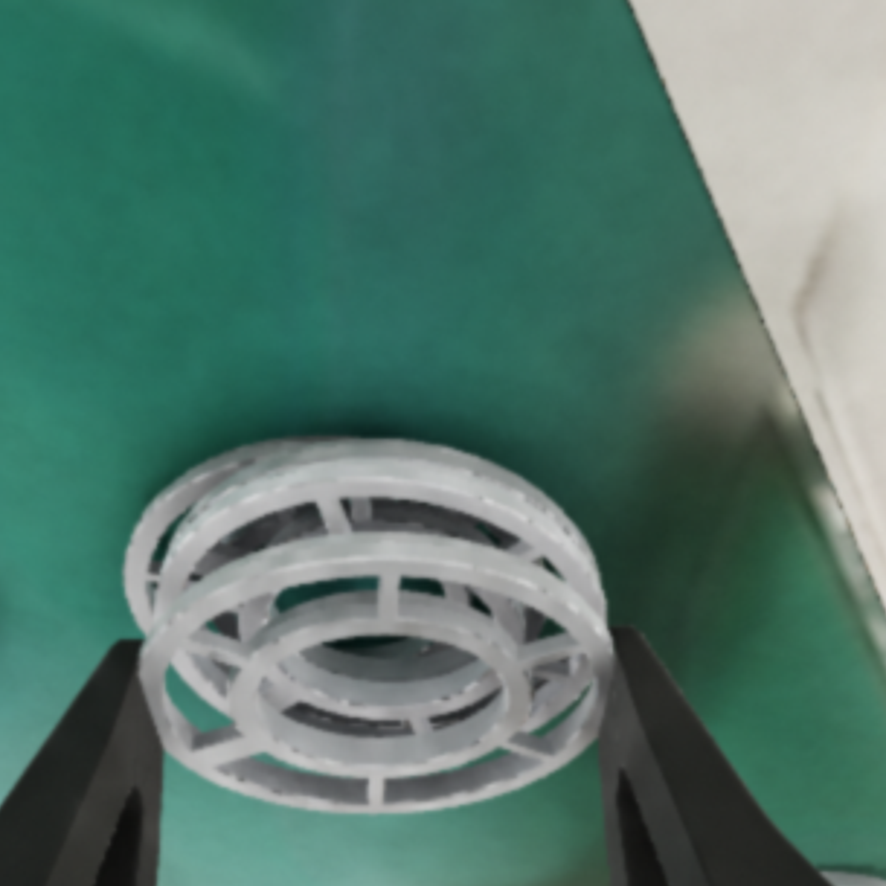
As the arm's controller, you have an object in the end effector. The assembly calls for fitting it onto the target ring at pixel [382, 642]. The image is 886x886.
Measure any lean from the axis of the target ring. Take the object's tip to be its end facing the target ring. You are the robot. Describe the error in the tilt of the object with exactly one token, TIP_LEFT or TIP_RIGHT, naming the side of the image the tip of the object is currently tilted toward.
TIP_LEFT
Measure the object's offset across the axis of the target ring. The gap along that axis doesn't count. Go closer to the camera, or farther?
Farther.
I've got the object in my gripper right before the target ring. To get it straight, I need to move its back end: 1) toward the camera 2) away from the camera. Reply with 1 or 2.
1
